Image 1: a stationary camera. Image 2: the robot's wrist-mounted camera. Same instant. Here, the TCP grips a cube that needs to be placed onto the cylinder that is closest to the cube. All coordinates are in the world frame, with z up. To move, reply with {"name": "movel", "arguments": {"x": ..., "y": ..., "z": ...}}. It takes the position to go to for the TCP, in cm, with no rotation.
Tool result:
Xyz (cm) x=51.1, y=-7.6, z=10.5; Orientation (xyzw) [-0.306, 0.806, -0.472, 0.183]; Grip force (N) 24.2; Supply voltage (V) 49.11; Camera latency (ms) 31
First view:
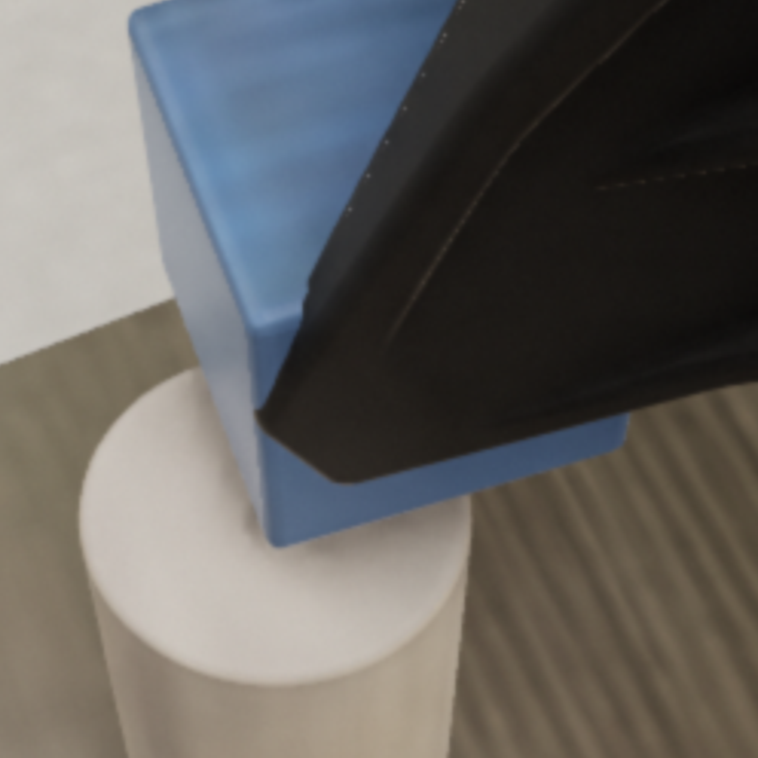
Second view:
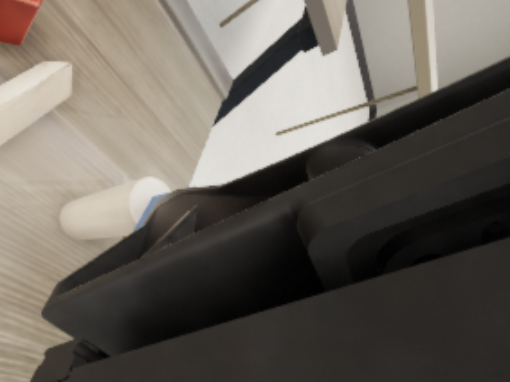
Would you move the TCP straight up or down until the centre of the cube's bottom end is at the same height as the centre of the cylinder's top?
{"name": "movel", "arguments": {"x": 51.1, "y": -7.6, "z": 10.2}}
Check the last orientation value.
[-0.306, 0.806, -0.472, 0.183]
